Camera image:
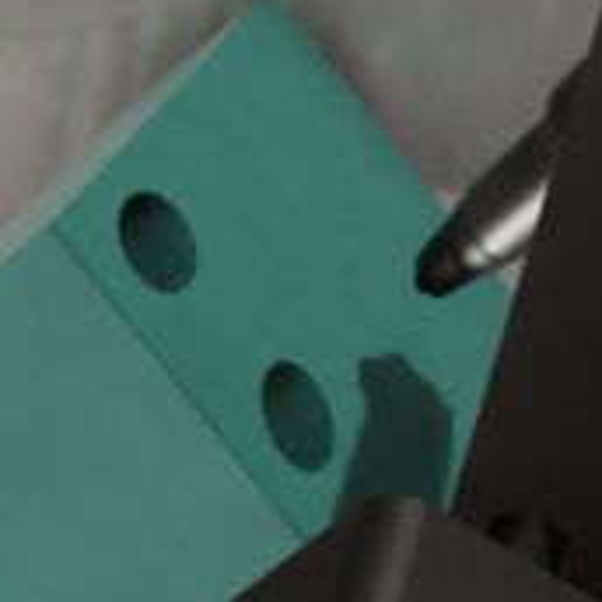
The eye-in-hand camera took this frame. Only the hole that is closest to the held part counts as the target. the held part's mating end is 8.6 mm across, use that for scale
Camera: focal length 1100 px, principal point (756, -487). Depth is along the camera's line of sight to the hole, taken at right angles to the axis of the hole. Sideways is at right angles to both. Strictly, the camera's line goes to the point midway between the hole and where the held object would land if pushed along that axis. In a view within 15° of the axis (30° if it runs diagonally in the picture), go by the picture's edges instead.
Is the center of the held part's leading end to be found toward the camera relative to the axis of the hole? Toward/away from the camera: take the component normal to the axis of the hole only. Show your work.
Leading end at (419, 284), hole at (298, 415)
Gap along the axis ≈ 15.1 mm
Pushed straight in, it lands at (319, 372)
Its miss has a component of 39.3 px away from the camera
Scale that way ≈ 5.21 px/mm
Offset = 39.3 / 5.21 = 7.5 mm
=> no
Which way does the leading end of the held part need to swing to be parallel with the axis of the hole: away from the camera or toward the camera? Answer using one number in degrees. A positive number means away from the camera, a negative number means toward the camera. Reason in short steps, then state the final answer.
If it were straight, the held part would be seen about 65° from end-on
It's seen about 40° from end-on
Its back end leans 65 - 40 = 25° toward the camera, so its leading end points away from the camera
=> -25
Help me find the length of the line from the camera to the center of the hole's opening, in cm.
17.5 cm
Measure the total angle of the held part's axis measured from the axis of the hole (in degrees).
25
